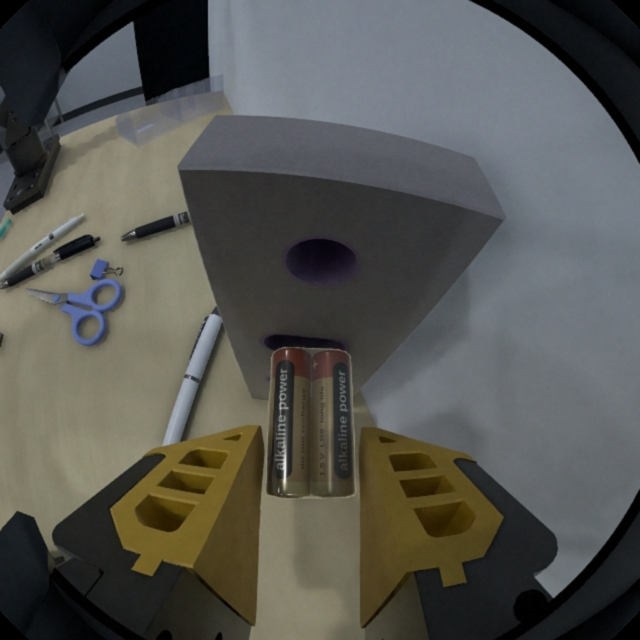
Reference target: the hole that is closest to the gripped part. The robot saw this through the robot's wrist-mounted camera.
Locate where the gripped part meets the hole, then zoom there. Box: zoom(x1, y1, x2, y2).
zoom(140, 250, 410, 520)
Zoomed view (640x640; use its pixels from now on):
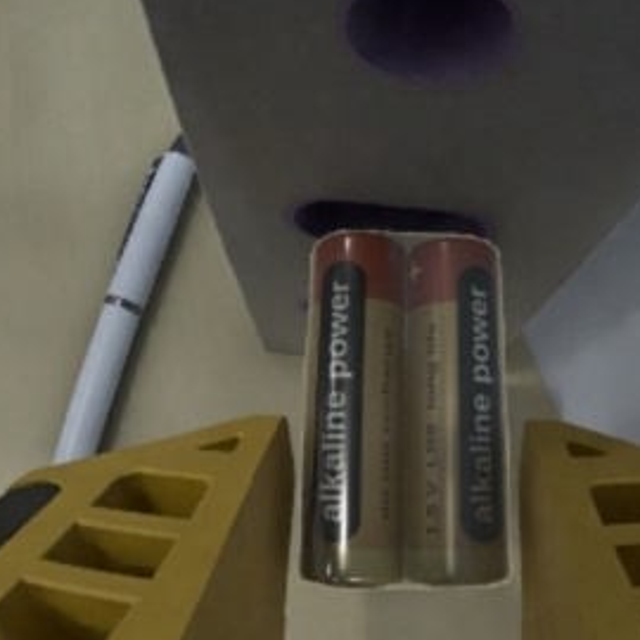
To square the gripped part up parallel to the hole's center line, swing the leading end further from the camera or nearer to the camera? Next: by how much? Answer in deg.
1.1 degrees nearer
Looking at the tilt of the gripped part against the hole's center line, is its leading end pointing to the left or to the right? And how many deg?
3.3 degrees left
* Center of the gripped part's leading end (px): (408, 243)
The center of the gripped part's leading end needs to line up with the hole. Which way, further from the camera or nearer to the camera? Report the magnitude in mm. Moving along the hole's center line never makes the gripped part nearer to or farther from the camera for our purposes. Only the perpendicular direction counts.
4 mm further
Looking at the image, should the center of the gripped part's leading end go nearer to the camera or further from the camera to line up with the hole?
Further
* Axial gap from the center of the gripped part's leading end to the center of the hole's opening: 4 mm
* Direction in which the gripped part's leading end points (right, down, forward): [0.00, -0.87, 0.49]
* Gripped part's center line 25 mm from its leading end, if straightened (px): (396, 406)
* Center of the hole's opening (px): (390, 228)
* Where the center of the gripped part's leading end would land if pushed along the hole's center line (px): (409, 220)
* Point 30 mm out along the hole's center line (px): (374, 416)
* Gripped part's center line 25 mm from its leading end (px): (406, 406)
